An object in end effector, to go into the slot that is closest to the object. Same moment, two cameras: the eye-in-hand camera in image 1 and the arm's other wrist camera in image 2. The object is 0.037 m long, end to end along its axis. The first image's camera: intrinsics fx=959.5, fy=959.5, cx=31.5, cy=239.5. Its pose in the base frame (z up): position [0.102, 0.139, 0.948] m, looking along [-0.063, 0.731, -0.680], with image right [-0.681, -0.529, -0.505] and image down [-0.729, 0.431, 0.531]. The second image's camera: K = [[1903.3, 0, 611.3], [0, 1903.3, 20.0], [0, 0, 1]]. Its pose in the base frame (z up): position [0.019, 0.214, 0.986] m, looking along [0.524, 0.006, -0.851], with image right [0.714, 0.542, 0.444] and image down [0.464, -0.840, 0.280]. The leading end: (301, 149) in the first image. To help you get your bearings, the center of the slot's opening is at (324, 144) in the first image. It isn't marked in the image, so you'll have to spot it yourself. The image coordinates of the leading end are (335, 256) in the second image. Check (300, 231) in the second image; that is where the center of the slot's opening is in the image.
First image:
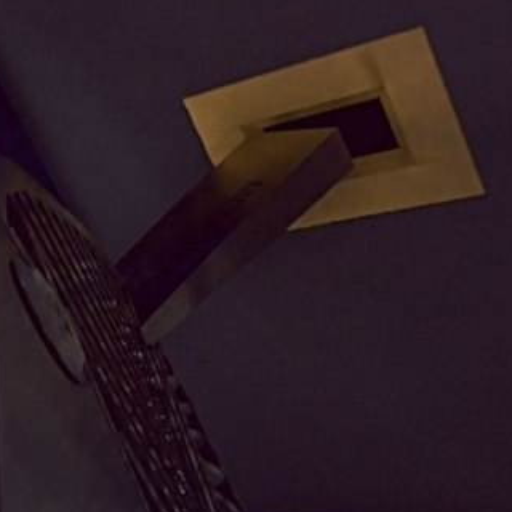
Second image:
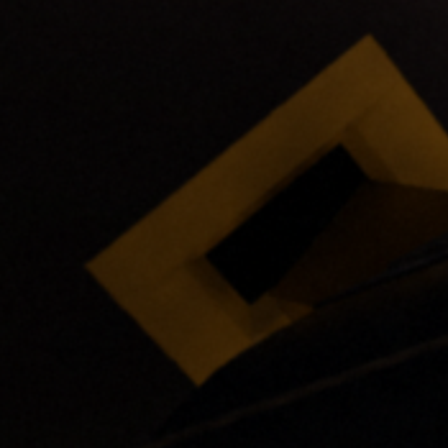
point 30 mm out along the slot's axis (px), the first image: (212, 318)
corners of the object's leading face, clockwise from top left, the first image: (251, 133), (337, 126), (355, 166), (268, 169)
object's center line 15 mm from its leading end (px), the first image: (204, 238)
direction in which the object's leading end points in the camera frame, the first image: [0.71, -0.59, 0.39]
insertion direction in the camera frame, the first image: [0.51, -0.53, 0.68]
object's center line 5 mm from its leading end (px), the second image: (374, 263)
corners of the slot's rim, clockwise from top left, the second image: (190, 262), (349, 131), (406, 202), (252, 331)
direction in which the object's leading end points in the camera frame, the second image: [-0.66, -0.01, 0.75]
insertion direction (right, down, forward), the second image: [-0.44, -0.28, 0.85]
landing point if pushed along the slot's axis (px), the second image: (320, 238)
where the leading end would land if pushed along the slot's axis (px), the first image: (311, 133)
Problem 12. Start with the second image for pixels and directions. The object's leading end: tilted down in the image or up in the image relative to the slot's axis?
down
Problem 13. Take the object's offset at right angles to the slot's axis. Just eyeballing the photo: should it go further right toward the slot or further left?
It should go further left.
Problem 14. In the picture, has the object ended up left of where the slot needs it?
No
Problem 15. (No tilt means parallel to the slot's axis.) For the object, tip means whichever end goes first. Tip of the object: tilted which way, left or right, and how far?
16° to the left
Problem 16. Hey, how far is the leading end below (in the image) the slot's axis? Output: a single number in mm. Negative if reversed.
0.8
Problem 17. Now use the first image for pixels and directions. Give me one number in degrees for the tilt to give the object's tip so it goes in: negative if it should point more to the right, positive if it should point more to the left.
+11°
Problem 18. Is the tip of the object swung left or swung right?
It's swung right.
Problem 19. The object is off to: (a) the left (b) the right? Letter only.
a
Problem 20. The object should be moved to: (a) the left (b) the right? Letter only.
b
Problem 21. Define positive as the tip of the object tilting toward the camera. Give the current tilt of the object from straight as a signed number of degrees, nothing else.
18
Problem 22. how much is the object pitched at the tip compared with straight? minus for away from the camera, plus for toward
+18°
